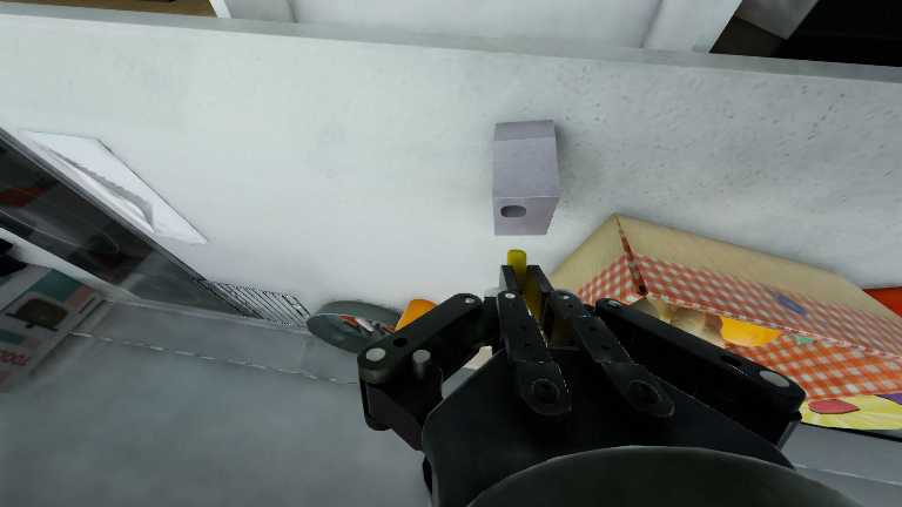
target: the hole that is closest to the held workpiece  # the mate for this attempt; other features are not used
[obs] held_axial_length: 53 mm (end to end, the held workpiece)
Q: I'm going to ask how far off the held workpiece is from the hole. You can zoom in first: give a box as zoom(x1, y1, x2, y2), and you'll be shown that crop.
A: zoom(460, 170, 580, 290)
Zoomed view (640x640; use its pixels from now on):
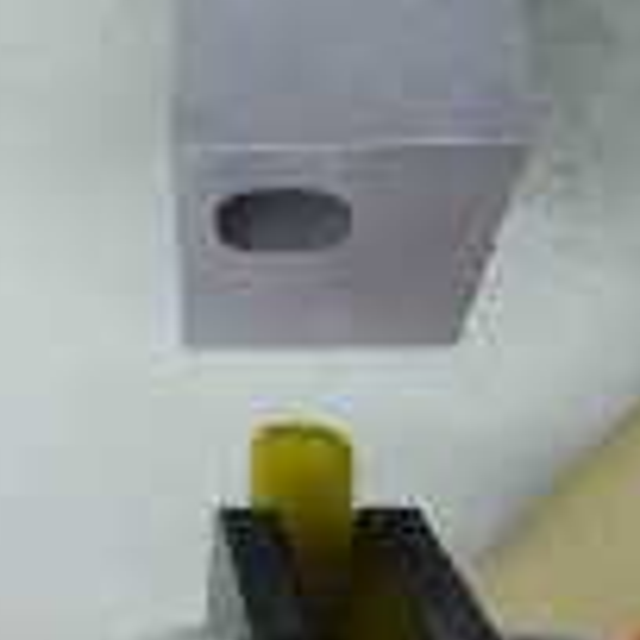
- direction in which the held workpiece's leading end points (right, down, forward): [0.09, -0.93, 0.35]
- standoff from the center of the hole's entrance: 25.9 mm
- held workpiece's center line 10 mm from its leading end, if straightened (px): [302, 512]
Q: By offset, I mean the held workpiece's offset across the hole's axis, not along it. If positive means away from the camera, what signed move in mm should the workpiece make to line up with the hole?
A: -5.9 mm
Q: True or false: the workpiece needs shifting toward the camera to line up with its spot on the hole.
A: True
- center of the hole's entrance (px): [282, 223]
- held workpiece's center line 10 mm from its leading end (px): [300, 512]
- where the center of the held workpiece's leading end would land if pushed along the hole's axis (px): [297, 245]
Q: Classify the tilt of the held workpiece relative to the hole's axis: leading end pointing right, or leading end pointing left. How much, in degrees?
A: 1.1° right
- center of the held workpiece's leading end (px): [301, 434]
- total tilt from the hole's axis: 1.1°
